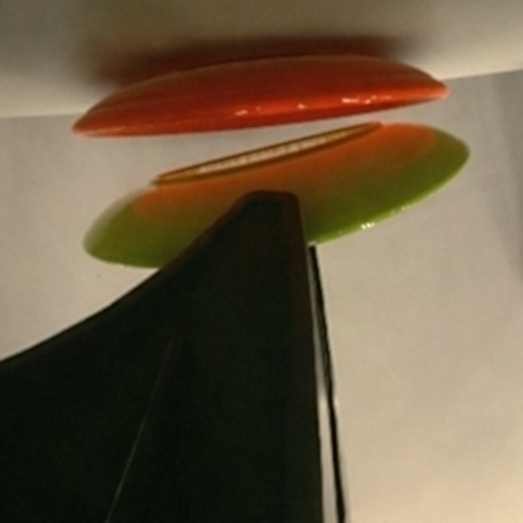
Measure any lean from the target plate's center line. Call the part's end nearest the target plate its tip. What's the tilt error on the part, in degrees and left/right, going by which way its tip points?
8.0° left
